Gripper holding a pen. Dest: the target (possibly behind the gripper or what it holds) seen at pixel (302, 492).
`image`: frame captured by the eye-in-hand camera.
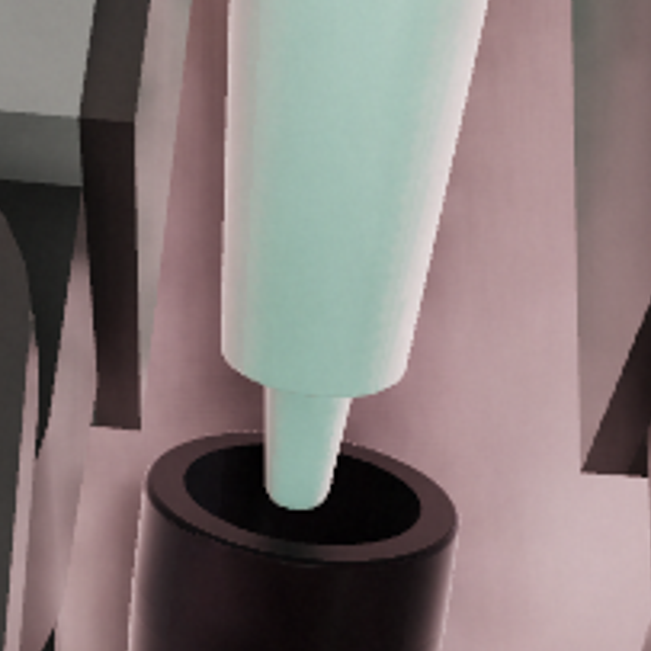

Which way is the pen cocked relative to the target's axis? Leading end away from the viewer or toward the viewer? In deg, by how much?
5° away
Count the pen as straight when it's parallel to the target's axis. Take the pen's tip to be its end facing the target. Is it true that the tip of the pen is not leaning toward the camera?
Yes
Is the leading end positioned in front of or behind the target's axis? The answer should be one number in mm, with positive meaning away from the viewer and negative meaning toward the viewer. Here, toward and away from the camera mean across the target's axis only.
-3
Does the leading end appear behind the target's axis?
No
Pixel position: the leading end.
(294, 501)
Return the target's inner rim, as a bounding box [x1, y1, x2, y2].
[183, 443, 420, 545]
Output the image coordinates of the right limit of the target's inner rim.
(421, 509)
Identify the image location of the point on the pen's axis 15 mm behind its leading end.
(329, 222)
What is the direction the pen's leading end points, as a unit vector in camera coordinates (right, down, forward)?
[-0.09, 0.94, 0.32]
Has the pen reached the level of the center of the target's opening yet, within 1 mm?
Yes
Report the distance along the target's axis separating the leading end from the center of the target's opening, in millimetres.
1
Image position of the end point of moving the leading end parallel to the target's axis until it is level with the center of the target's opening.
(293, 515)
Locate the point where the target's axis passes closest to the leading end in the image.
(304, 478)
